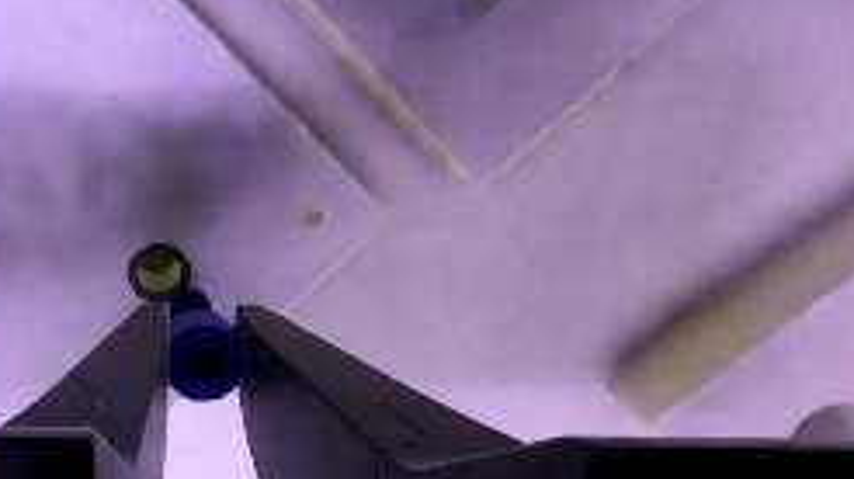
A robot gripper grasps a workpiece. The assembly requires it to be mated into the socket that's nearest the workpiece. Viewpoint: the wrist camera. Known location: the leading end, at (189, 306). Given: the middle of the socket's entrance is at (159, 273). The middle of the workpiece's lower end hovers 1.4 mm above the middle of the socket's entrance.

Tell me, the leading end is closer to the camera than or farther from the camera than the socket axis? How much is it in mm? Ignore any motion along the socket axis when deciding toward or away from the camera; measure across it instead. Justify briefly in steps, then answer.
Leading end at (189, 306), socket at (159, 273)
Gap along the axis ≈ 1.4 mm
Pushed straight in, it lands at (188, 303)
Its miss has a component of 35.0 px farther from the camera
Scale that way ≈ 4.54 px/mm
Offset = 35.0 / 4.54 = 7.7 mm
Answer: 7.7 mm farther

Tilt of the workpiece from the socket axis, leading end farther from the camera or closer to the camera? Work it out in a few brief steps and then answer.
Leading end at (189, 306)
20 mm back along its center line: (199, 344)
If it were straight, that would be at (203, 361)
The difference has a component of 16.4 px closer to the camera
At about 5.17 px/mm, that's 16.4 / 5.17 = 3.2 mm
Its tail end leans asin(3.2 / 20) = 9° that way, so its leading end points farther from the camera
Answer: Farther

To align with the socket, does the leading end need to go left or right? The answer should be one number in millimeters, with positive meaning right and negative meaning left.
-4.4

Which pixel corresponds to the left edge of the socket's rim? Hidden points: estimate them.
(137, 278)

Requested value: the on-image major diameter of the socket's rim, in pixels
44

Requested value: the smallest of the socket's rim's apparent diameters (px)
40

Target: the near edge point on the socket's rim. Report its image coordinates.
(154, 253)

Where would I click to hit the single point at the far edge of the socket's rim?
(163, 293)

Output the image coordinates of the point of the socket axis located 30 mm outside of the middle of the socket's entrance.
(174, 354)

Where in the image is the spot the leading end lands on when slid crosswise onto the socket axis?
(159, 276)
